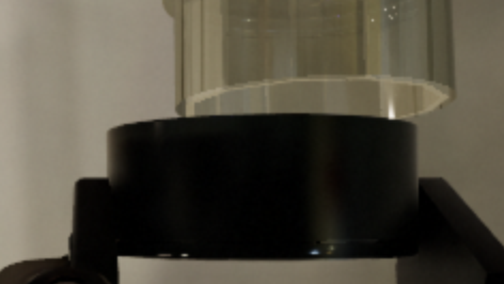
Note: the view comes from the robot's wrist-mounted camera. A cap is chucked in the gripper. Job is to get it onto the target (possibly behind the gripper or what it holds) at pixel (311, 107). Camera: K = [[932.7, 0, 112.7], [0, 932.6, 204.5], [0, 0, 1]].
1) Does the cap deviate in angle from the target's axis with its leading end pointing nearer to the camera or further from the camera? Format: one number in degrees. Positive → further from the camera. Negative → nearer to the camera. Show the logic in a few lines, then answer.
If it were straight, the cap would be seen about 80° from end-on
It's seen about 85° from end-on
Its tail end leans 85 - 80 = 5° further from the camera, so its leading end points nearer to the camera
Answer: -5

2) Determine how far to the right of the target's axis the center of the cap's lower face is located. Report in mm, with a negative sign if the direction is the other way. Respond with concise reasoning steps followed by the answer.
Leading end at [258, 130], target at [311, 107]
Gap along the axis ≈ 5.5 mm
Pushed straight on, it lands at [257, 99]
Its miss has a component of 53.8 px to the left
Scale that way ≈ 5.57 px/mm
Offset = 53.8 / 5.57 = 9.7 mm
Answer: -9.7

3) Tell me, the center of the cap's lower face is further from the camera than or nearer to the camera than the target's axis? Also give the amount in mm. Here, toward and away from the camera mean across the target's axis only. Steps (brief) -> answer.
Leading end at [258, 130], target at [311, 107]
Gap along the axis ≈ 5.5 mm
Pushed straight on, it lands at [257, 99]
Its miss has a component of 9.7 px nearer to the camera
Scale that way ≈ 1.09 px/mm
Offset = 9.7 / 1.09 = 8.9 mm
Answer: Nearer, 8.9 mm

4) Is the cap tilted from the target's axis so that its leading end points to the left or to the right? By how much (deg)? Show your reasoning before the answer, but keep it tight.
Leading end at [258, 130]
20 mm back along its center line: [258, 242]
If it were straight, that would be at [261, 242]
The difference has a component of 2.3 px to the left
At about 5.72 px/mm, that's 2.3 / 5.72 = 0.4 mm
Its tail end leans asin(0.4 / 20) = 1° that way, so its leading end points to the right
Answer: Right, 1°
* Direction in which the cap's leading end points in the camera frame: [0.00, -1.00, 0.02]
